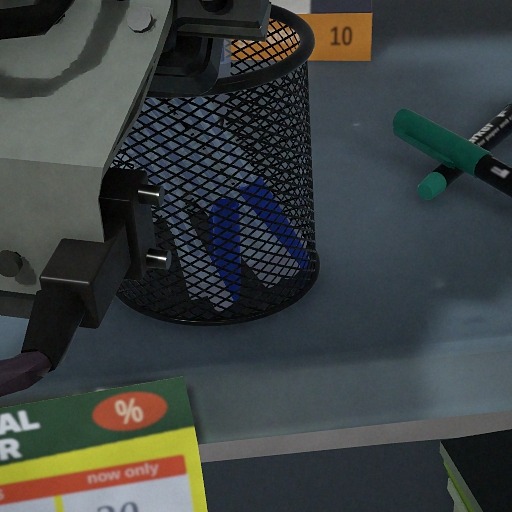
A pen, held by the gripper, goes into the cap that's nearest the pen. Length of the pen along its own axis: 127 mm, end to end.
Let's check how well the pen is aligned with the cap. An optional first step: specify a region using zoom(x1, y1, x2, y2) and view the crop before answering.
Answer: zoom(140, 30, 350, 240)
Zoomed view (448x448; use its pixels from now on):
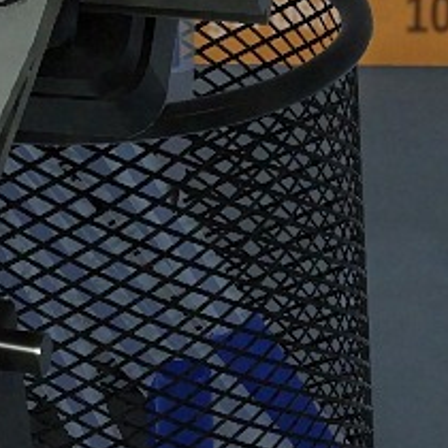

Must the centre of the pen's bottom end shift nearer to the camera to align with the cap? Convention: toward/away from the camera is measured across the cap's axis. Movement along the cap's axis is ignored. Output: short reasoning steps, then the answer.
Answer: Lower end at [174, 212], cap at [183, 371]
Gap along the axis ≈ 26.3 mm
Pushed straight in, it lands at [179, 356]
Its miss has a component of 15.2 px further from the camera
Scale that way ≈ 2.82 px/mm
Offset = 15.2 / 2.82 = 5.4 mm
Answer: Yes

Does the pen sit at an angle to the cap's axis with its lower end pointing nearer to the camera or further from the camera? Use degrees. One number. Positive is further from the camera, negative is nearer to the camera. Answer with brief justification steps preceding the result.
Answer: If it were straight, the pen would be seen about 66° from end-on
It's seen about 67° from end-on
Its top leans 67 - 66 = 1° further from the camera, so its lower end points nearer to the camera
Answer: -1
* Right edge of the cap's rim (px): [206, 370]
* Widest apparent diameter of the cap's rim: 45 px
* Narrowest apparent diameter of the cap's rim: 21 px
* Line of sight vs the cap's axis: 62°
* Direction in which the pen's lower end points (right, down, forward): [0.00, 0.87, 0.49]
